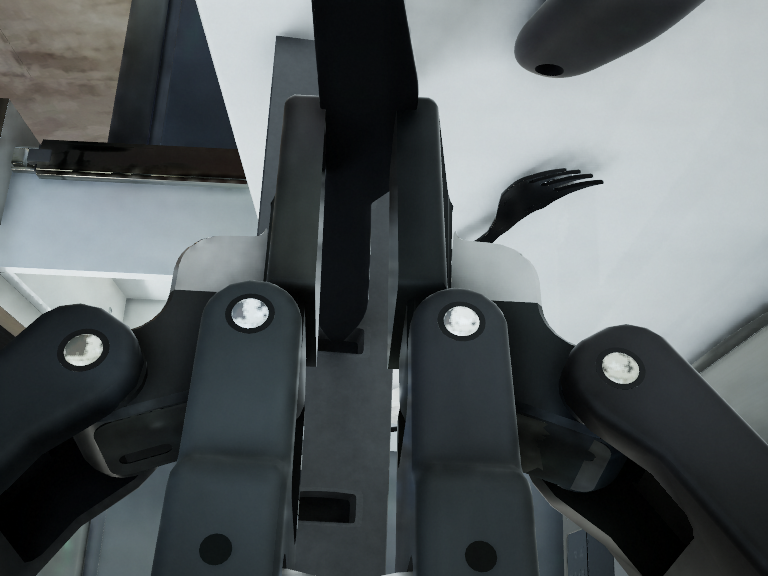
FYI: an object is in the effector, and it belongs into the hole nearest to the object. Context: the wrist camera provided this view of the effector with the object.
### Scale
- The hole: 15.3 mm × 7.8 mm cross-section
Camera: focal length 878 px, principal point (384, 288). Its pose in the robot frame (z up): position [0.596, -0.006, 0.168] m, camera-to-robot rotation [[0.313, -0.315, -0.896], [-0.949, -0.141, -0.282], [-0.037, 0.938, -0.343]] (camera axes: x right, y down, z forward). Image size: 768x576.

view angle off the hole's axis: 17°
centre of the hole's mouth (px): (336, 338)
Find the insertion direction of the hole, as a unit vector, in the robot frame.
[-0.99, -0.16, 0.00]
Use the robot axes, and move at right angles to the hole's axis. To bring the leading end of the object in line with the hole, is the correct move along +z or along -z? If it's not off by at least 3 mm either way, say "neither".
neither
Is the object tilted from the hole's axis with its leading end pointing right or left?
right
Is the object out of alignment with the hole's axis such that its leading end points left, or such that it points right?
right
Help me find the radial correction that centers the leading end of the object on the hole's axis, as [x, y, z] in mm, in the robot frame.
[0.0, -0.2, -0.3]
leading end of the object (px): (336, 338)
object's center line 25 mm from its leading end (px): (338, 309)
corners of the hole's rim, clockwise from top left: (310, 323), (364, 327), (363, 354), (308, 350)
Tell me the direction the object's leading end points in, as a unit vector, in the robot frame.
[-0.97, -0.25, 0.00]
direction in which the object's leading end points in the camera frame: [-0.07, 0.34, 0.94]
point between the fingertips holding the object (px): (363, 143)
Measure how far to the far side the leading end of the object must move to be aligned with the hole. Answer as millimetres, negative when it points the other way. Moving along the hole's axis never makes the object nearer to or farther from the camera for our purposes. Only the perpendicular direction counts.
0
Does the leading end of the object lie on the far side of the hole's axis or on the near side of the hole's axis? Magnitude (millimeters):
0 mm
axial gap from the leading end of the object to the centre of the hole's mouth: 2 mm
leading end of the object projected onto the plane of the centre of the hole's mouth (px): (336, 339)
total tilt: 5°
